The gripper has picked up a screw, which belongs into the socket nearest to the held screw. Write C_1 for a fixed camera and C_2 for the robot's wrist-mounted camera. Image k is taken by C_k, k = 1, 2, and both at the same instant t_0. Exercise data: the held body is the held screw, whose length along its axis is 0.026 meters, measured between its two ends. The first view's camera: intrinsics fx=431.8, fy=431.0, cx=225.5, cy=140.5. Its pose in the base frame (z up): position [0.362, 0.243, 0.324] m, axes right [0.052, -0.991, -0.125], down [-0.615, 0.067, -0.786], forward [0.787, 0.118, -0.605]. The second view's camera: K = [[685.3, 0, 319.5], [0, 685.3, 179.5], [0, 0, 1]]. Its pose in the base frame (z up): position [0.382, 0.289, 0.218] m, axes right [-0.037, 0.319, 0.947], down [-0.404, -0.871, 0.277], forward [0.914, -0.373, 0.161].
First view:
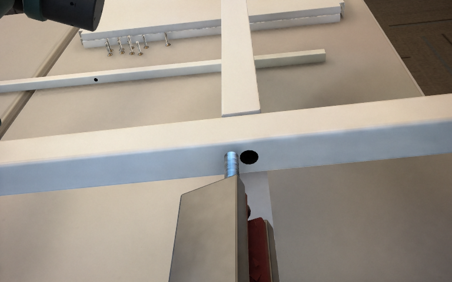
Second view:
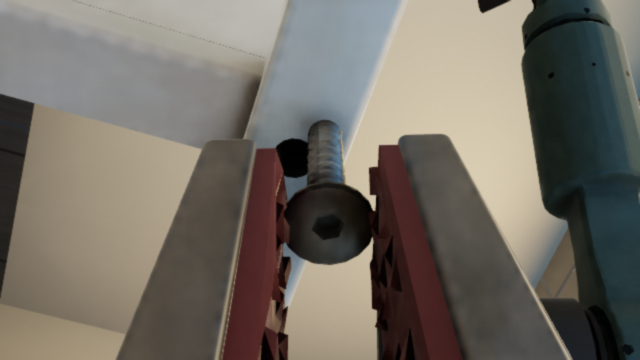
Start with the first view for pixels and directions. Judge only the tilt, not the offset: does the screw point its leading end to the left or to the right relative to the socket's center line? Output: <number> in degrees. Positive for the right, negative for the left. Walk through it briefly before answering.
Leading end at (231, 156)
10 mm back along its center line: (231, 176)
If it were straight, that would be at (232, 176)
The difference has a component of 0.1 px to the left
At about 3.15 px/mm, that's 0.1 / 3.15 = 0.0 mm
Its back end leans asin(0.0 / 10) = 0° that way
=> 0
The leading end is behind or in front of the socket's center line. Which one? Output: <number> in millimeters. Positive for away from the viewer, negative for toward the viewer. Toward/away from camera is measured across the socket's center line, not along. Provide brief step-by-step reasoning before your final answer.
The first view: leading end at (231, 156), socket at (249, 157)
The second view: leading end at (324, 133), socket at (293, 158)
Let g be the gap along the axis, d the offset away from the first view's camera, and s the offset to the right in the first view
s ≈ -6.0 mm
In the first view it looks -0.9 mm out along the axis: 0.64 g + 0.77 d + 0.02 s = -0.9
In the second view it looks 4.2 mm across the axis (right is positive): -0.95 d - 0.33 s = 4.2
Solving: g = 1.6 mm, d = -2.3 mm
=> -2.3
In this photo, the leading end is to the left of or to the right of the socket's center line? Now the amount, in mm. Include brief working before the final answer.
Leading end at (231, 156), socket at (249, 157)
Gap along the axis ≈ 1.7 mm
Pushed straight in, it lands at (231, 152)
Its miss has a component of 17.6 px to the left
Scale that way ≈ 2.94 px/mm
Offset = 17.6 / 2.94 = 6.0 mm
=> Left, 6.0 mm
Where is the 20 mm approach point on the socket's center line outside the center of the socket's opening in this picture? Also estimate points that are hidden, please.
(252, 199)
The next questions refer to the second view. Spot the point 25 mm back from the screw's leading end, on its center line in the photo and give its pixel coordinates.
(327, 223)
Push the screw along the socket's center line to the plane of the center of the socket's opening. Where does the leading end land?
(324, 129)
